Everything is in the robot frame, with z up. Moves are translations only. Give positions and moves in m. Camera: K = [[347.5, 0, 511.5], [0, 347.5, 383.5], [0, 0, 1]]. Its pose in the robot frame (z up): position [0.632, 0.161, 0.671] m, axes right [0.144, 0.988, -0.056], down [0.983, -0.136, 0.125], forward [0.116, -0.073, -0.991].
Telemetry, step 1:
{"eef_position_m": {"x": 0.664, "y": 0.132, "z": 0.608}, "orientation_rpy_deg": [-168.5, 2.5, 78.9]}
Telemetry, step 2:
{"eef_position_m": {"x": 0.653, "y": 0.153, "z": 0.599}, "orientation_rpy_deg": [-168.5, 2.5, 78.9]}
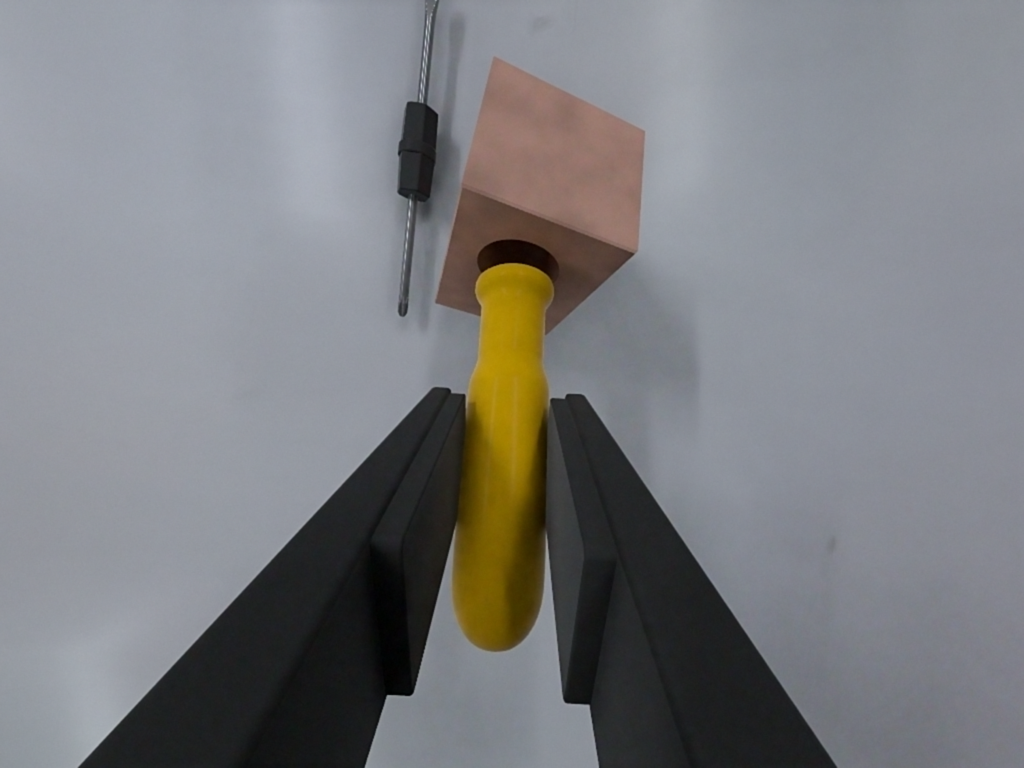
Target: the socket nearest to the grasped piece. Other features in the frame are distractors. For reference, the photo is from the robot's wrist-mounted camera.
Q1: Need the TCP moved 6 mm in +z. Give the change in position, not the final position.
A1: {"x": 0.000, "y": 0.000, "z": 0.006}
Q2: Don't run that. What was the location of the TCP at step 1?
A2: {"x": 0.664, "y": 0.132, "z": 0.608}
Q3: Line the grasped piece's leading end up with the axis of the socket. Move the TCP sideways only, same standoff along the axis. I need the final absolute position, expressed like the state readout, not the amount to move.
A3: {"x": 0.652, "y": 0.153, "z": 0.601}
